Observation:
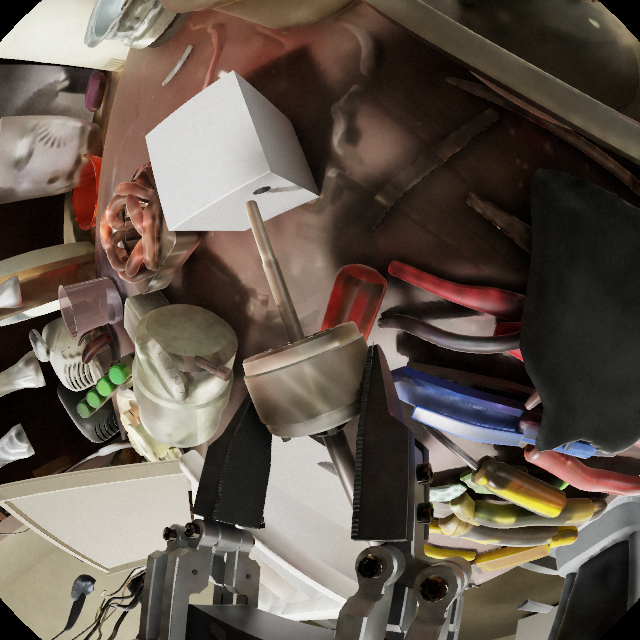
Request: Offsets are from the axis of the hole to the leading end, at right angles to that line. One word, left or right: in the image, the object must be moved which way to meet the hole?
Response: right
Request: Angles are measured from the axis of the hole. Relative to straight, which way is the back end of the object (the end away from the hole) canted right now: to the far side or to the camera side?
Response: Camera side
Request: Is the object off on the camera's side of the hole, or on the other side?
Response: the camera's side
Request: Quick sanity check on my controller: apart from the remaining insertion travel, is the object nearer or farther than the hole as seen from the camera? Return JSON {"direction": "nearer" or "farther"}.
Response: {"direction": "nearer"}
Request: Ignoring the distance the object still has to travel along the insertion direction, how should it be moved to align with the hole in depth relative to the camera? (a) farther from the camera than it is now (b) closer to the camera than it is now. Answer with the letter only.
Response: a
